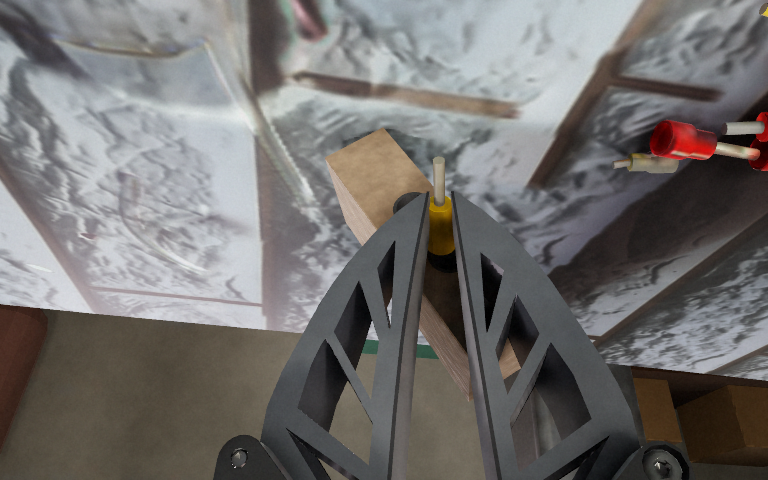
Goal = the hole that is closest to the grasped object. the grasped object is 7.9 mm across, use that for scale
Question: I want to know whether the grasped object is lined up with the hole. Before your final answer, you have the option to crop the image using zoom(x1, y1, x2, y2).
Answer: zoom(380, 160, 530, 310)
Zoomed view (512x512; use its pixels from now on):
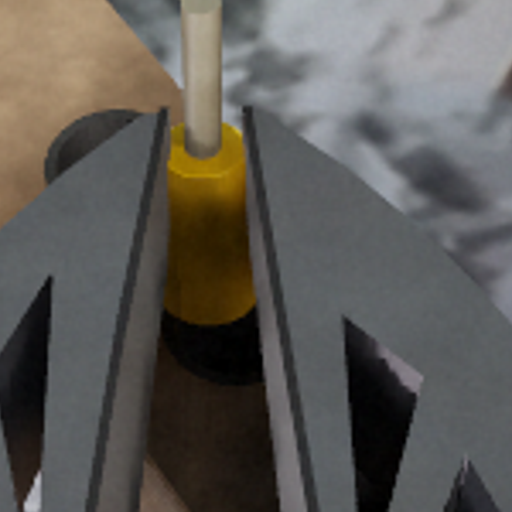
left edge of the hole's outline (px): [173, 322]
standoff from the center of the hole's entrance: 2.3 mm
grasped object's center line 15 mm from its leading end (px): [202, 141]
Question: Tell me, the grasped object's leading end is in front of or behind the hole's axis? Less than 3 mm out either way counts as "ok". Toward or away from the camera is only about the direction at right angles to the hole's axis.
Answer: ok
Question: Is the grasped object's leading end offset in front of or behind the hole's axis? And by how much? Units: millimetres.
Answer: 1.6 mm behind
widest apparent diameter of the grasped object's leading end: 108 px
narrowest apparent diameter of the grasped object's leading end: 80 px
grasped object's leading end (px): [209, 286]
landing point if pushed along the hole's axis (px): [210, 302]
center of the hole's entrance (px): [236, 319]
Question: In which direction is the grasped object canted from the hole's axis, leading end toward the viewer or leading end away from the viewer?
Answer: toward
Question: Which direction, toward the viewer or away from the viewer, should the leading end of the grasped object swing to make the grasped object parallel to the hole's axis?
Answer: away
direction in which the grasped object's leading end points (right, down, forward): [0.11, 0.66, 0.74]
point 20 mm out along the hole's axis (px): [229, 163]
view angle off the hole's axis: 31°
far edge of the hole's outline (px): [233, 266]
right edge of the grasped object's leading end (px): [263, 284]
